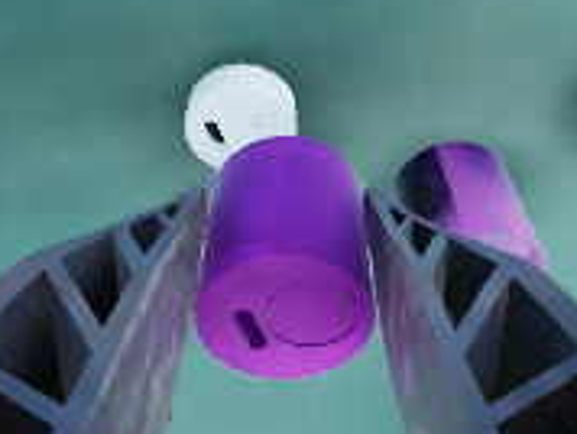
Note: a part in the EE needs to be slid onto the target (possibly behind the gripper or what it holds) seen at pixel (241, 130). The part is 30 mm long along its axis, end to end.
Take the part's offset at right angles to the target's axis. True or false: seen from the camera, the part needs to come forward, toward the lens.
True

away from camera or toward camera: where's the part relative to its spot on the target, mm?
away from camera, 2 mm

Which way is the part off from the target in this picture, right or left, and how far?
Right, 9 mm

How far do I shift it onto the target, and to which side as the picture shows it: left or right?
9 mm to the left
